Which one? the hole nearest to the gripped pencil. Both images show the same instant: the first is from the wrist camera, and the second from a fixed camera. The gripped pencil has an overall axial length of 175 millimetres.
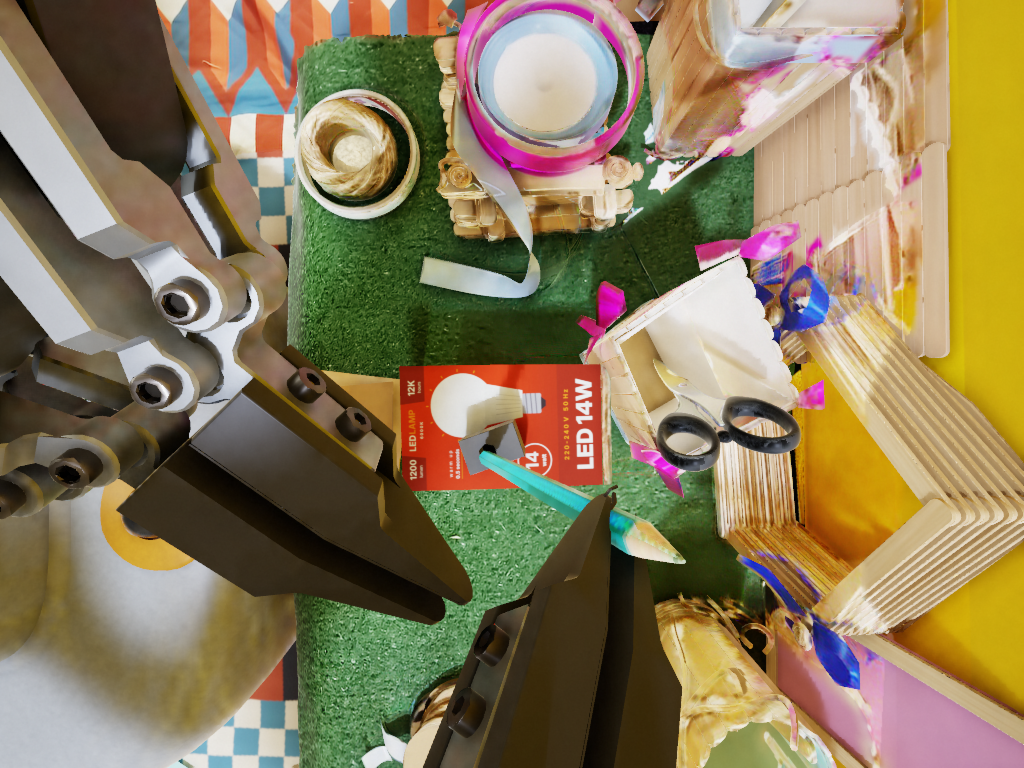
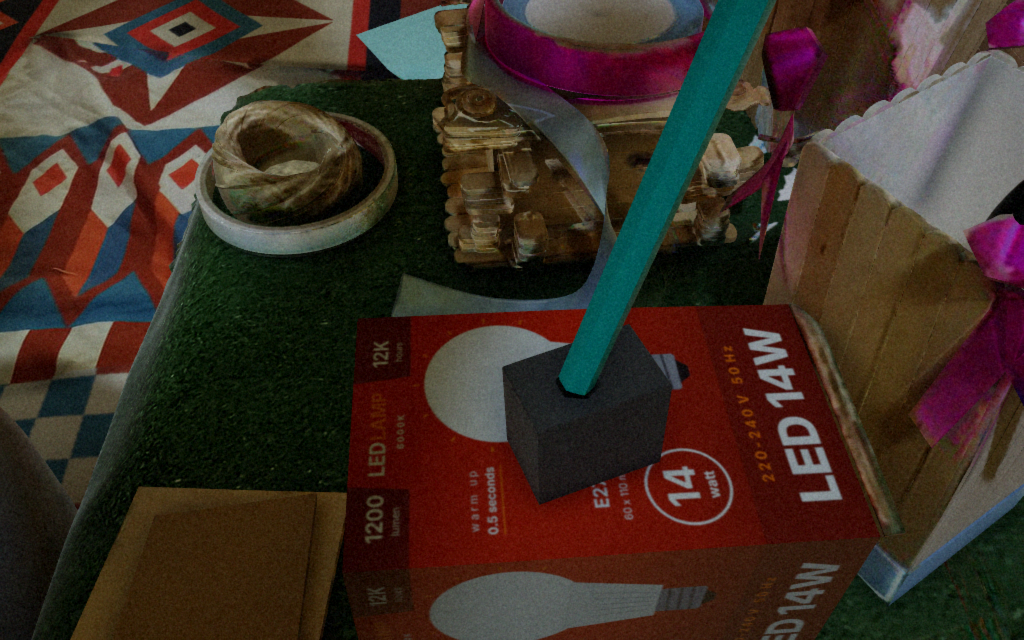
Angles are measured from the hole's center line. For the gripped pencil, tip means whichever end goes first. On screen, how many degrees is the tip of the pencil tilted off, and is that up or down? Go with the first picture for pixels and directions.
2°, down

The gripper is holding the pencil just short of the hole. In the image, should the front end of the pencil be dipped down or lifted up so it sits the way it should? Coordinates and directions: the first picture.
up

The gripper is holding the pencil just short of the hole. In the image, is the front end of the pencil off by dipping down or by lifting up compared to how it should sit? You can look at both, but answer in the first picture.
down

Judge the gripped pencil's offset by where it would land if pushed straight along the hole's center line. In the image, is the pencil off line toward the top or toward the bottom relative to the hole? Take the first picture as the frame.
Toward the bottom

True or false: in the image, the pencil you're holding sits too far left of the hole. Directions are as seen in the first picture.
True

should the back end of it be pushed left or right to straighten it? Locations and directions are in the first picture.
left

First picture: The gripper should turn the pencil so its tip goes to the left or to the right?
So the tip goes to the right.
